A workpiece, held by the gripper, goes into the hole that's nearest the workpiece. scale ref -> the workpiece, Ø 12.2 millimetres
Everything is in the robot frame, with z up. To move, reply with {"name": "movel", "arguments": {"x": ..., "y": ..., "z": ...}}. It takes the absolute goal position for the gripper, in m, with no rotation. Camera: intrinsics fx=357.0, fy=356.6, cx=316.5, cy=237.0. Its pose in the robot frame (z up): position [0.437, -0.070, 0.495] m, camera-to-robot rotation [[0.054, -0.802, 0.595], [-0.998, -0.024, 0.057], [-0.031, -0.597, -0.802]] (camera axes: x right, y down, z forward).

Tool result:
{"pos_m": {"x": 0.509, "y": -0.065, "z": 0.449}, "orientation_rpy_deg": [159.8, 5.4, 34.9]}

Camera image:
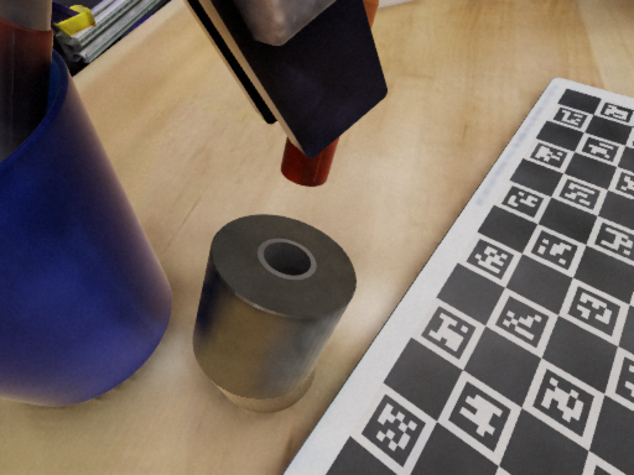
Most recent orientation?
[159.8, 5.4, 34.9]

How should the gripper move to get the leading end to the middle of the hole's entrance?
{"name": "movel", "arguments": {"x": 0.498, "y": -0.060, "z": 0.427}}
